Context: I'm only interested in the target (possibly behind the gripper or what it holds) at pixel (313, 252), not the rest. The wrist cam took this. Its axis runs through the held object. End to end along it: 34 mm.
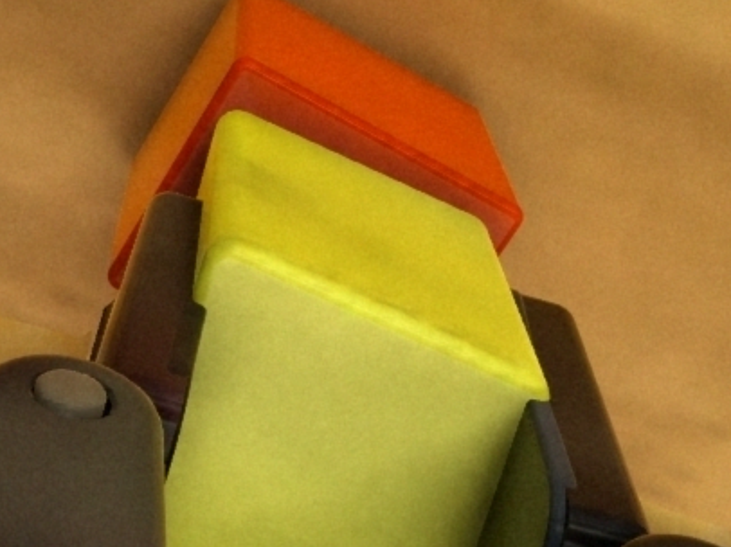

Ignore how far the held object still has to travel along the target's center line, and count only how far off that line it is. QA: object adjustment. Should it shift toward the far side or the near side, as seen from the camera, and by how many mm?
Near side, 3.7 mm

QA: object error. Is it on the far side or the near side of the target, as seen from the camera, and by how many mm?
Far side, 3.7 mm

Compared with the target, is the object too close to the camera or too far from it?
Too far
